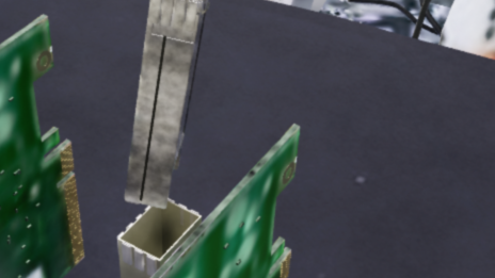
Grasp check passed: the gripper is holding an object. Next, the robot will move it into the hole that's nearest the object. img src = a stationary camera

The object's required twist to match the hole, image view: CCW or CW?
CW

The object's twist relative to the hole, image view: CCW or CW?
CCW

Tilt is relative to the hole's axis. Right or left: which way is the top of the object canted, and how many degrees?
Right, 8 degrees

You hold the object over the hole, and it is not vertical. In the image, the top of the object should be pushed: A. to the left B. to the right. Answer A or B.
A

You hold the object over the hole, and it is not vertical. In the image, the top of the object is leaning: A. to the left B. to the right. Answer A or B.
B

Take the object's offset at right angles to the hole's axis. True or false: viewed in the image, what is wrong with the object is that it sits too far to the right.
False

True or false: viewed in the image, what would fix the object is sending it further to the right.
True

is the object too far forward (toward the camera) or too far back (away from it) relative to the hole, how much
too far back, 7 mm

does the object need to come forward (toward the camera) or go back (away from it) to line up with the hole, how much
forward, 7 mm

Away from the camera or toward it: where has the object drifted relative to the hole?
Away from it

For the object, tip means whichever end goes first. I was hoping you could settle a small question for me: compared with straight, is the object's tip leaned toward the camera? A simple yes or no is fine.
Yes
